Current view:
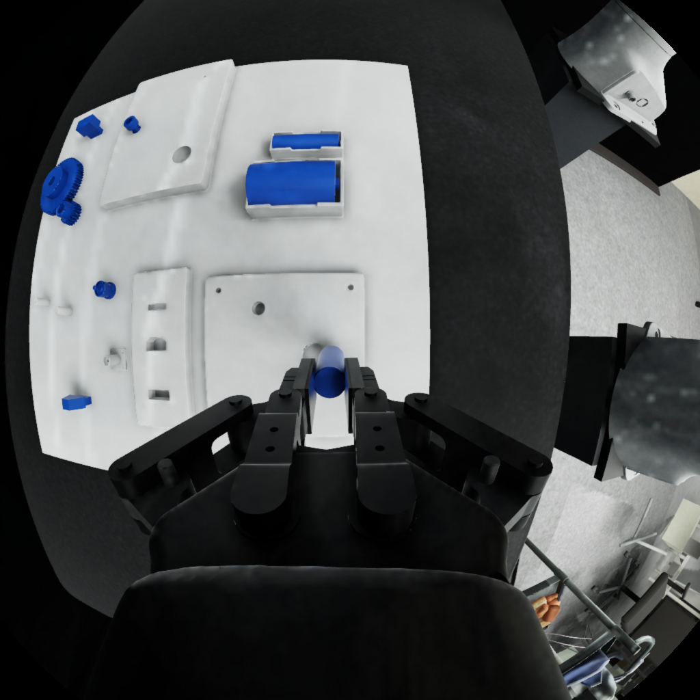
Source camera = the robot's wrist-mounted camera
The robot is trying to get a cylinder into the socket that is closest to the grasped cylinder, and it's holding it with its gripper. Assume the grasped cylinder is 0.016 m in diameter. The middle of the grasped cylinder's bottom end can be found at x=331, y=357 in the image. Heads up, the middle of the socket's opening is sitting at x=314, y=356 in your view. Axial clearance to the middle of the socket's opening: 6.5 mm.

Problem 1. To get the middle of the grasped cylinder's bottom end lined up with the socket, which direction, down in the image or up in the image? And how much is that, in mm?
up, 0.5 mm

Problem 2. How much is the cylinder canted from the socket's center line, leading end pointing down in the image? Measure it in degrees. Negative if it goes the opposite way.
-11

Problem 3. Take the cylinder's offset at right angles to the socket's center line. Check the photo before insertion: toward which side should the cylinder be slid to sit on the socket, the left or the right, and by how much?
The left, 11.0 mm

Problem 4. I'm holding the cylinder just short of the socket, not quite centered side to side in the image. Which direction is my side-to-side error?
Rightward.

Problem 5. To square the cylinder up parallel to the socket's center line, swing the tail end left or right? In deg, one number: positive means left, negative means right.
-2

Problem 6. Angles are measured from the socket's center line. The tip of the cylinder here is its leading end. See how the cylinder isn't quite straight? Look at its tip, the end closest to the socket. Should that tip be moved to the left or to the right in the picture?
Left

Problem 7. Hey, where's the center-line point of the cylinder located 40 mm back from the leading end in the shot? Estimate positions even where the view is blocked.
x=330, y=377

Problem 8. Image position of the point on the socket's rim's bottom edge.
x=314, y=369

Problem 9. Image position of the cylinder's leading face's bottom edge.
x=331, y=369

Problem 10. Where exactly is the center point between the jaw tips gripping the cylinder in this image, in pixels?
x=329, y=381

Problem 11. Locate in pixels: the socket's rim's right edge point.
x=328, y=356

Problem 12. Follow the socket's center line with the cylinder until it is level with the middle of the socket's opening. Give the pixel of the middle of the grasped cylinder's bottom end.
x=331, y=357
